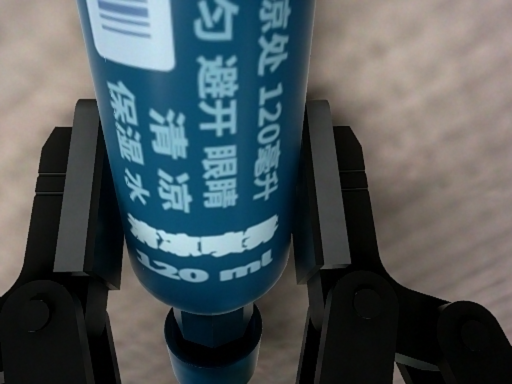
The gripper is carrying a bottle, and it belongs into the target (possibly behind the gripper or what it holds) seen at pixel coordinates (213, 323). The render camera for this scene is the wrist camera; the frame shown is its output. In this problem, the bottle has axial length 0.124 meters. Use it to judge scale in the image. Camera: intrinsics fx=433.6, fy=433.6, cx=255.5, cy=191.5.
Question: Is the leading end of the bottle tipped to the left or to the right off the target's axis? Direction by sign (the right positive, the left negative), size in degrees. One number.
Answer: 0.0
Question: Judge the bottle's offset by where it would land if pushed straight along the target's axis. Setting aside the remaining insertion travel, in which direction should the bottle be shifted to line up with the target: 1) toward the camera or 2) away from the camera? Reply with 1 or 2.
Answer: 1
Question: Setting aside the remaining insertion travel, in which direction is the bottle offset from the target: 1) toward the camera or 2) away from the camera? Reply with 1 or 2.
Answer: 2
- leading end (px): (213, 314)
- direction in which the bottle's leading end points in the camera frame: [-0.03, 0.80, 0.60]
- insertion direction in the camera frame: [-0.03, 0.80, 0.60]
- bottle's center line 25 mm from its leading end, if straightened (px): (211, 251)
